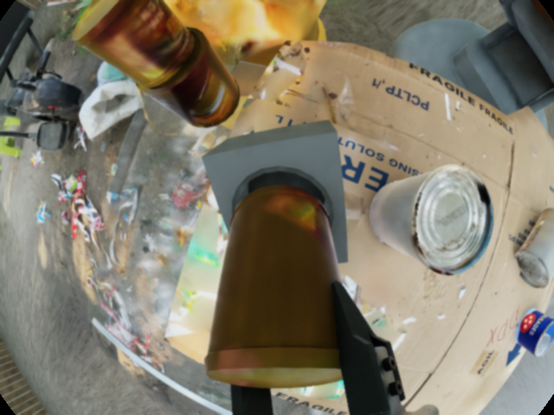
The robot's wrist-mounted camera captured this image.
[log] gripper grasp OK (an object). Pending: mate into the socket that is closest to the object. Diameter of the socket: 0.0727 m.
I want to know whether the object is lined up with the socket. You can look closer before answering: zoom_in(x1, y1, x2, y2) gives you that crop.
zoom_in(110, 105, 420, 415)
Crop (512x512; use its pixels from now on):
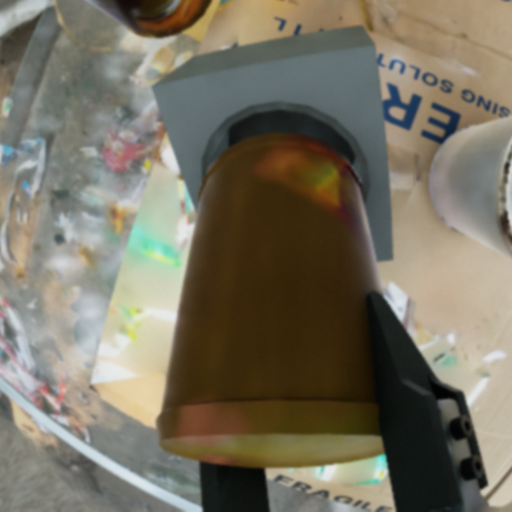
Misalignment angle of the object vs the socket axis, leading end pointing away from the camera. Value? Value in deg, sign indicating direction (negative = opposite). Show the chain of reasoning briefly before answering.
If it were straight, the object would be seen about 35° from end-on
It's seen about 43° from end-on
Its tail end leans 43 - 35 = 8° away from the camera, so its leading end points toward the camera
Final answer: -8
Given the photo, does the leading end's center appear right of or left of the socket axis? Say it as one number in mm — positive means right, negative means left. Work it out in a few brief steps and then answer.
Leading end at [281, 198], socket at [284, 183]
Gap along the axis ≈ 12.1 mm
Pushed straight in, it lands at [284, 184]
Its miss has a component of 0.4 px right
Scale that way ≈ 2.15 px/mm
Offset = 0.4 / 2.15 = 0.2 mm
Final answer: 0.2
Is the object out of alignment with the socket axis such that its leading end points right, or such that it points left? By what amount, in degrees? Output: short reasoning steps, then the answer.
Leading end at [281, 198]
50 mm back along its center line: [283, 295]
If it were straight, that would be at [264, 280]
The difference has a component of 22.0 px right
At about 2.93 px/mm, that's 22.0 / 2.93 = 7.5 mm
Its tail end leans asin(7.5 / 50) = 9° that way, so its leading end points left
Final answer: 9 degrees left
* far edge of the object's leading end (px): [269, 249]
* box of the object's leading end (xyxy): [202, 131, 359, 248]
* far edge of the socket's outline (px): [271, 241]
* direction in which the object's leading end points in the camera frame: [0.00, -0.62, 0.78]
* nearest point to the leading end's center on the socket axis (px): [281, 197]
